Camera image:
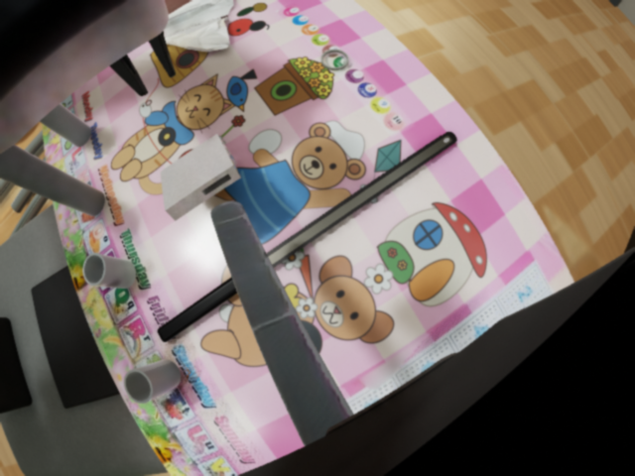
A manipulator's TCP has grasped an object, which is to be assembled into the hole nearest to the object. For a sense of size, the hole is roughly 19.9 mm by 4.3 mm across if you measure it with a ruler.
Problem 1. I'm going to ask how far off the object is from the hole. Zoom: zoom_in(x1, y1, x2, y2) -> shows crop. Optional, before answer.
zoom_in(140, 120, 310, 290)
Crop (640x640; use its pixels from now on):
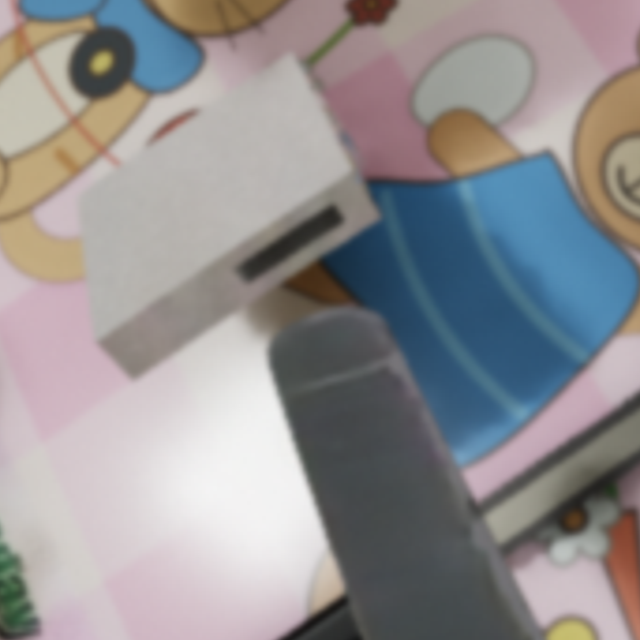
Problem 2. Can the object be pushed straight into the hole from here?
Not yet. Twist the object 20° counterclockwise, as seen from its tail end. Shift the object 2.6 mm toward the camera. Then guide it straight in.
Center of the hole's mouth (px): (289,244)
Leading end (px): (318,320)
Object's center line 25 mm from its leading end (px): (358,419)
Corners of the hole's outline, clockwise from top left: (232,268), (333,202), (346,220), (246,285)
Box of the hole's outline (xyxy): [232, 202, 346, 285]
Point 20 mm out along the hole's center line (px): (315,310)
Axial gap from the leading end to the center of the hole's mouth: 19.0 mm
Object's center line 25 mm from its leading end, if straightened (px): (360,420)
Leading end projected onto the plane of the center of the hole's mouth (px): (293,256)
